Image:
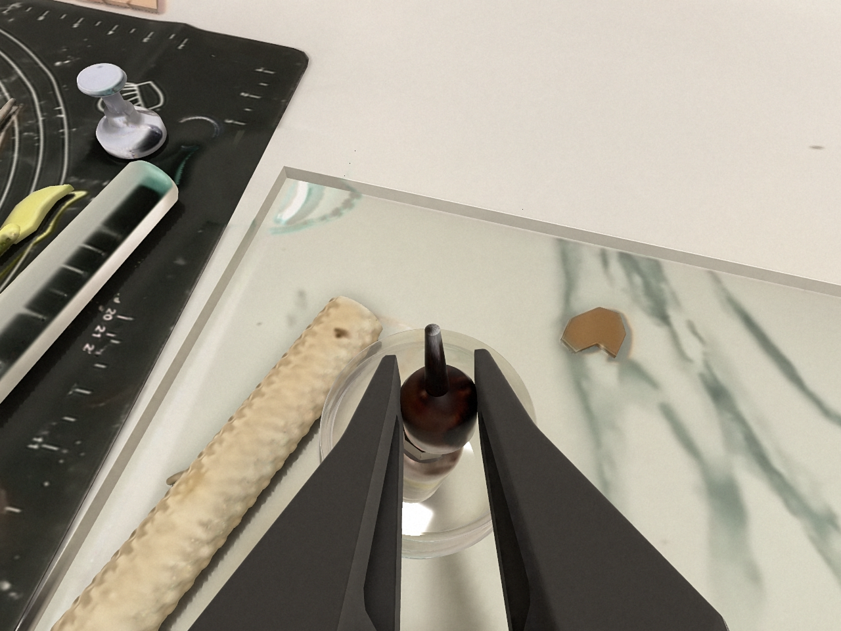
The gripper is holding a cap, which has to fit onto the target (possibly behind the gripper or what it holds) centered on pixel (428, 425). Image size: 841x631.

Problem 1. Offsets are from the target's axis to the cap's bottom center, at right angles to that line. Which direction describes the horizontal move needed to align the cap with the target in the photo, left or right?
Left
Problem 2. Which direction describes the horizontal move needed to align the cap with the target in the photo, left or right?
Left
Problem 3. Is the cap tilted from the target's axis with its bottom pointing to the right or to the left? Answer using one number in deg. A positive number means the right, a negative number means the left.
11
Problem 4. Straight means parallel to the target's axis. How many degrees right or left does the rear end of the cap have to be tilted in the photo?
11° right.
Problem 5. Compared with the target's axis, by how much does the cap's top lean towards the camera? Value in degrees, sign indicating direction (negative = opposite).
-8
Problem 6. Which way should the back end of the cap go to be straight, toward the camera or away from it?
Toward the camera, by 8°.
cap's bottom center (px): (440, 421)
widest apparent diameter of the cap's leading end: 73 px
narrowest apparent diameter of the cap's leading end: 66 px
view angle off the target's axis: 16°
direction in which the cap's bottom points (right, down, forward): [0.07, 0.63, 0.77]
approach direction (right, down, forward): [-0.07, 0.47, 0.88]
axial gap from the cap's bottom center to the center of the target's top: 4.4 mm
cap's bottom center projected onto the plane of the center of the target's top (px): (438, 426)
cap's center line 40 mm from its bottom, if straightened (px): (459, 368)
